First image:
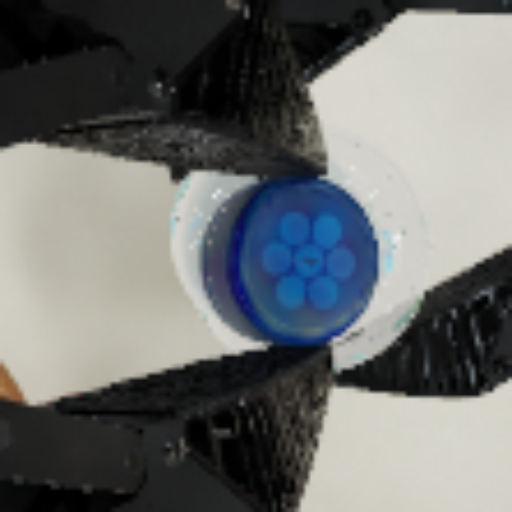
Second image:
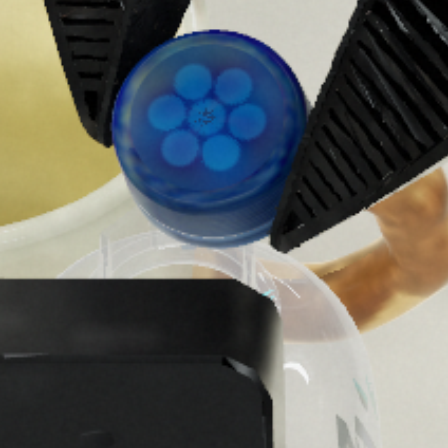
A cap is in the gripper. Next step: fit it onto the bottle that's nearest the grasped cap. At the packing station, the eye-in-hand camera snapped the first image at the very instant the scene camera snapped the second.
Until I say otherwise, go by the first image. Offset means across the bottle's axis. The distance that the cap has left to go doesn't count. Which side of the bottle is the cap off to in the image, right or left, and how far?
Left, 13.2 mm
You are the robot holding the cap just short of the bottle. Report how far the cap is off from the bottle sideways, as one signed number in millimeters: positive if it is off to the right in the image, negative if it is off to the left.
-13.2 mm
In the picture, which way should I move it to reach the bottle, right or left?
right
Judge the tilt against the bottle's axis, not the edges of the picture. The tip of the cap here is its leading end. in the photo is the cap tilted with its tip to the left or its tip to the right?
left
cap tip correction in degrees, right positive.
16
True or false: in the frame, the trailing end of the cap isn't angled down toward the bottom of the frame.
True
